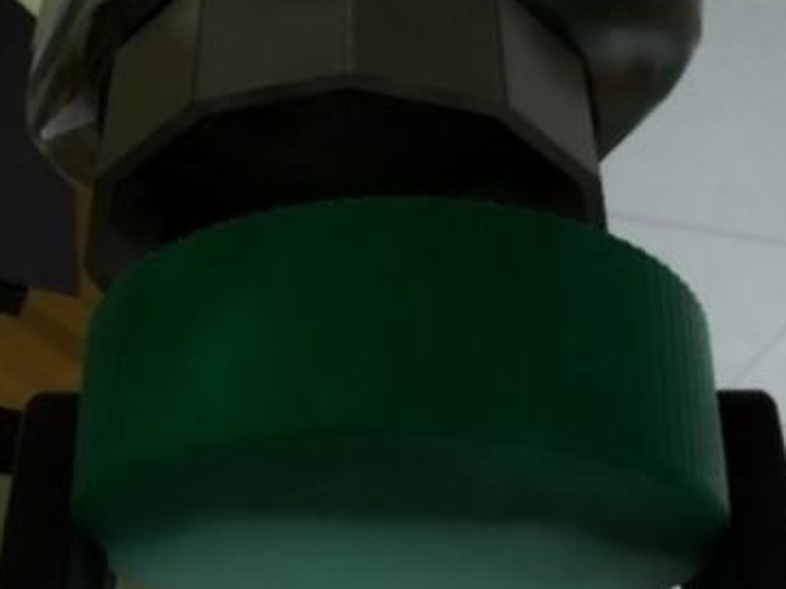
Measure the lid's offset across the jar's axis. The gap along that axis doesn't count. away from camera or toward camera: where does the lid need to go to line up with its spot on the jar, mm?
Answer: toward camera, 2.8 mm
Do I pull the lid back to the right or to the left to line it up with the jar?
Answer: left
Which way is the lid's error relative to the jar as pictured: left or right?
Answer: Right
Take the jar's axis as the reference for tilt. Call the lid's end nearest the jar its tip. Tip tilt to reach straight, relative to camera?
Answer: 6° away from the camera.
